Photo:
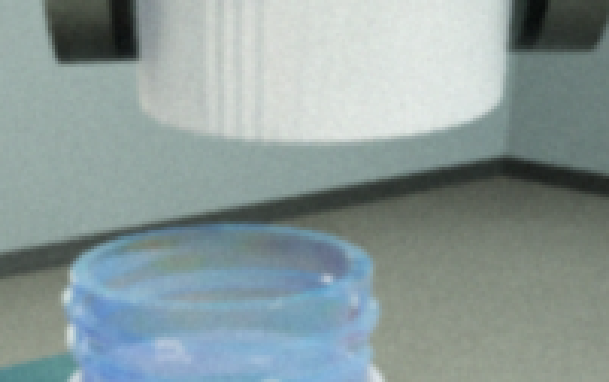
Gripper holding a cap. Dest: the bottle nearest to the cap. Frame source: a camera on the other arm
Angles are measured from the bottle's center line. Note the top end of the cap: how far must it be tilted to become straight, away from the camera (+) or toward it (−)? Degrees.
5°
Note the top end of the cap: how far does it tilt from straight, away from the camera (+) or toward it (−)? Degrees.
-5°
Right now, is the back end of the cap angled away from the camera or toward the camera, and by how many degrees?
Toward the camera, 5 degrees
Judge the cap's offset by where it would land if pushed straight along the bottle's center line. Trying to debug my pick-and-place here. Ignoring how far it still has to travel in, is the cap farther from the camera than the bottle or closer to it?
Farther
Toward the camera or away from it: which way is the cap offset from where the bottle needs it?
Away
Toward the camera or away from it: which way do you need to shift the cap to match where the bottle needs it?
Toward
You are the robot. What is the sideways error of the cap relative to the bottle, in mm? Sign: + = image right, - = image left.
+8.8 mm
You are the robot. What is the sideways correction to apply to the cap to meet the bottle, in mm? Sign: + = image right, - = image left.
-8.8 mm
